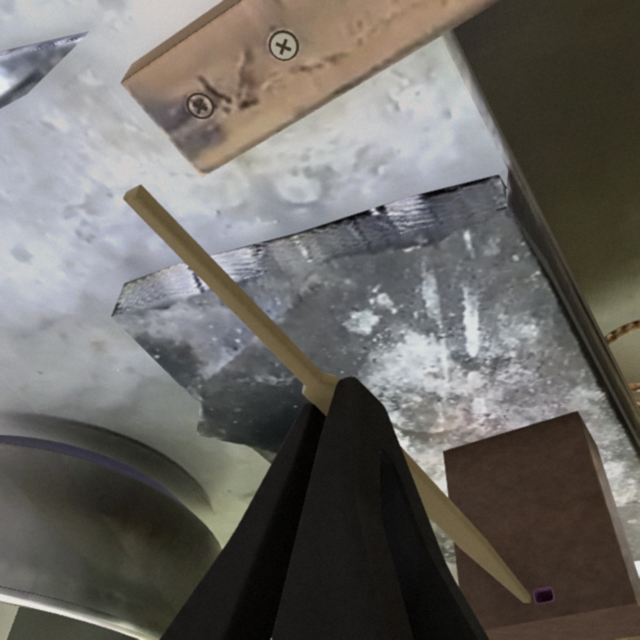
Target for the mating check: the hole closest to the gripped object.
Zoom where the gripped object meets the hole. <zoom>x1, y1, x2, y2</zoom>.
<zoom>490, 540, 590, 640</zoom>
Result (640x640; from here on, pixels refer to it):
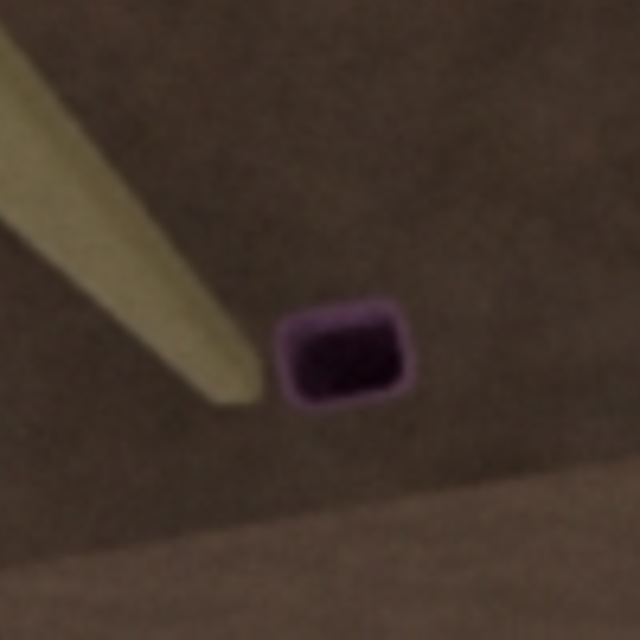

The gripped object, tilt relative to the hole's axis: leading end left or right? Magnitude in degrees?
0.2° left

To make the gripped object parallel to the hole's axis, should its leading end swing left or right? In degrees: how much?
0.2° right

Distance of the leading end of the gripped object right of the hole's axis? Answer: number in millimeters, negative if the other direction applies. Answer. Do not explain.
-3.9

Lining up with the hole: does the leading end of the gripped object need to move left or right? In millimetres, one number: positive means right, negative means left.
3.9

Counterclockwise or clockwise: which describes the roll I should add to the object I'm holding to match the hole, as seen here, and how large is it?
Counterclockwise, 7.0°.

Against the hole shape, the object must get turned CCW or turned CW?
CCW

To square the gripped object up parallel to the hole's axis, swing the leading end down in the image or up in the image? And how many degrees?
1.2° down

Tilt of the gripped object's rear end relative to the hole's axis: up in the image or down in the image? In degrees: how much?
1.2° down

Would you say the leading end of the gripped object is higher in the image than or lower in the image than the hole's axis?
lower

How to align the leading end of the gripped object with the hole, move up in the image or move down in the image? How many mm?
2.4 mm up

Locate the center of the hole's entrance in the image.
[343, 354]

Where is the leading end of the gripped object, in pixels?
[236, 377]

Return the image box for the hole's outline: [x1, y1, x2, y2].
[279, 301, 409, 406]

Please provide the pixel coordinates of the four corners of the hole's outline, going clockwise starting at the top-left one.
[279, 323], [391, 301], [409, 385], [296, 406]

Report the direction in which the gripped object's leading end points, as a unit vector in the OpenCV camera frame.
[0.53, 0.60, 0.60]

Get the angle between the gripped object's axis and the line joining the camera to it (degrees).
25.2

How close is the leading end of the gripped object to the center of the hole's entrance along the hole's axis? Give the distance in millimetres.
5.8 mm

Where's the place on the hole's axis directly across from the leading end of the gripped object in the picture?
[303, 309]

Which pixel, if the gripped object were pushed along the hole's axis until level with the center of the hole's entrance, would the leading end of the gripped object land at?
[277, 421]
